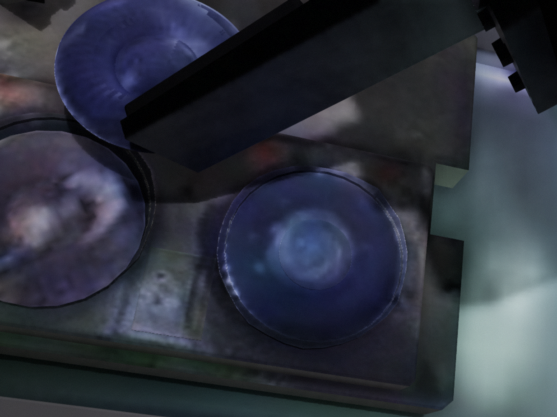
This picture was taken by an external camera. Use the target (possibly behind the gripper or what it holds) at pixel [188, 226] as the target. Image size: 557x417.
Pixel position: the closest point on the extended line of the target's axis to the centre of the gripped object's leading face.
(188, 196)
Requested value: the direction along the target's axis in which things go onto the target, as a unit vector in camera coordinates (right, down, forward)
[-0.23, 0.28, 0.93]
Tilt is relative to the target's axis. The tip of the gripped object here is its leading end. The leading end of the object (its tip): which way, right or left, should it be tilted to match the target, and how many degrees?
Left, 2°
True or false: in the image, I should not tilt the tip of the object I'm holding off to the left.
False
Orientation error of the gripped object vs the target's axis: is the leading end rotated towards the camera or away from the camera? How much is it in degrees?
5° towards
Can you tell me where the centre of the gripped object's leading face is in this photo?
(158, 69)
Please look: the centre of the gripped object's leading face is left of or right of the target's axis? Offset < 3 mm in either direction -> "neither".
left
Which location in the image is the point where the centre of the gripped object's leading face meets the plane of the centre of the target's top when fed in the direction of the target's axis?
(160, 110)
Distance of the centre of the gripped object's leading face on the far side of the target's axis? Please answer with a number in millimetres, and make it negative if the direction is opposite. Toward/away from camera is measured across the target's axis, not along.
32.1
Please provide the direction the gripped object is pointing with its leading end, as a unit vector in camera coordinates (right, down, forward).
[-0.19, 0.37, 0.91]
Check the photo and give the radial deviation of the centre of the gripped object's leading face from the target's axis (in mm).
32.6
